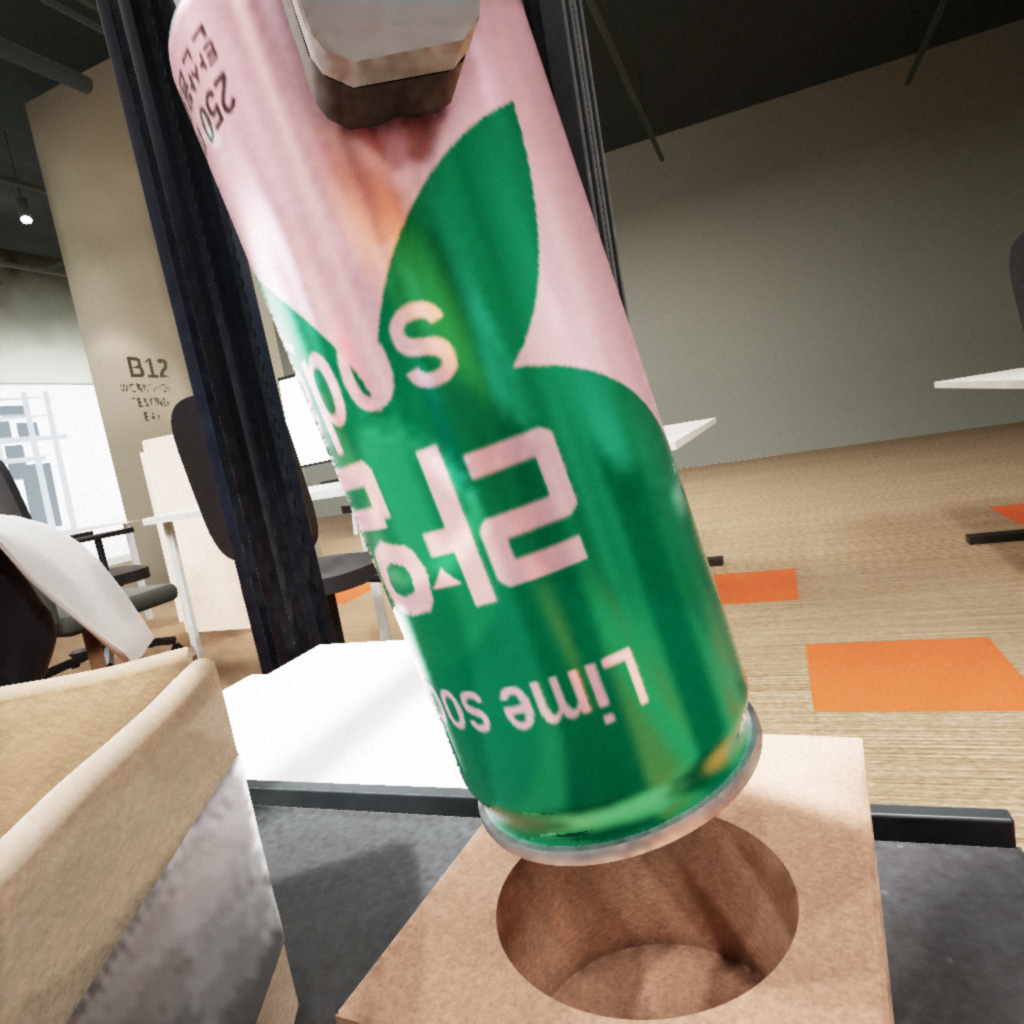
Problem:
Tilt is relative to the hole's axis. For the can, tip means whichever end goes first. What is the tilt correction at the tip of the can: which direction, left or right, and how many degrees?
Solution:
Left, 10.4°
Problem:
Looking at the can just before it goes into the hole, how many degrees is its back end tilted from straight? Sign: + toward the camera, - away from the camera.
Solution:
+3.0°
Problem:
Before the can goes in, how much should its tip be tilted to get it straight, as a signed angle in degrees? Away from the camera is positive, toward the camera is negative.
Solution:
-3.0°
